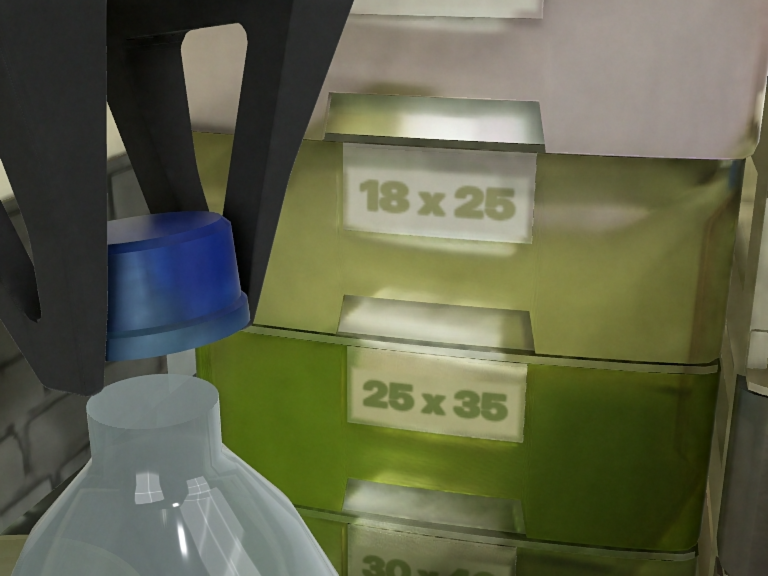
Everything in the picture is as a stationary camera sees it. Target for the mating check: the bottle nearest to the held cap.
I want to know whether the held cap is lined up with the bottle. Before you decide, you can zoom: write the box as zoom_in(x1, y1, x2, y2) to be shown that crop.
zoom_in(0, 100, 400, 500)
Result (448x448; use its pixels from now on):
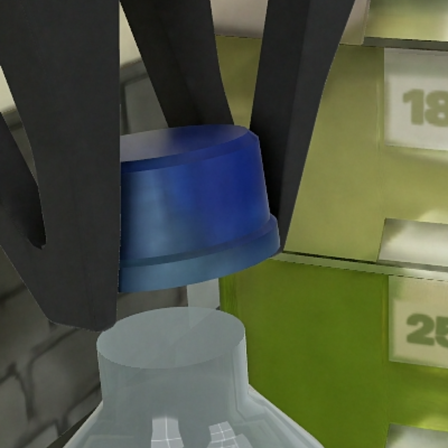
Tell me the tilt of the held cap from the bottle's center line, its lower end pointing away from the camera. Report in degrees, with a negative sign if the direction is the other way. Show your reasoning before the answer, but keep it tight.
If it were straight, the held cap would be seen about 69° from end-on
It's seen about 76° from end-on
Its tail end leans 76 - 69 = 7° away from the camera, so its lower end points toward the camera
So: -7
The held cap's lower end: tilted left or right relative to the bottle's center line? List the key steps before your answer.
Lower end at x=175, y=258
20 mm back along its center line: x=155, y=142
If it were straight, that would be at x=166, y=144
The difference has a component of 10.5 px left
At about 6.26 px/mm, that's 10.5 / 6.26 = 1.7 mm
Its tail end leans asin(1.7 / 20) = 5° that way, so its lower end points right
So: right
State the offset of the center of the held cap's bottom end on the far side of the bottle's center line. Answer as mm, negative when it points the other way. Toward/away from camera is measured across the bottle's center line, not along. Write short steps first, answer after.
Lower end at x=175, y=258, bottle at x=171, y=335
Gap along the axis ≈ 17.4 mm
Pushed straight on, it lands at x=183, y=352
Its miss has a component of 17.5 px toward the camera
Scale that way ≈ 2.38 px/mm
Offset = 17.5 / 2.38 = 7.4 mm
So: -7.4
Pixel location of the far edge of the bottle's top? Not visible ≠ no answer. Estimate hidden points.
x=169, y=307
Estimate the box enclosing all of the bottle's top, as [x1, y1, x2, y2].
[96, 306, 244, 368]
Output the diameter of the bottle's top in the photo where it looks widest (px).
149 px
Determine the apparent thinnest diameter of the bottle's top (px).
60 px
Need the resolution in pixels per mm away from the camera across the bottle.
2.3
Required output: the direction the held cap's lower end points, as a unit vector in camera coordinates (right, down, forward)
[0.11, 0.97, 0.23]
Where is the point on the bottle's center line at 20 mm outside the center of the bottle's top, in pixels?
x=162, y=230
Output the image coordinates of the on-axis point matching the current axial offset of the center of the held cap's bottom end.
x=163, y=244
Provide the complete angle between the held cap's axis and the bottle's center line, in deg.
8°
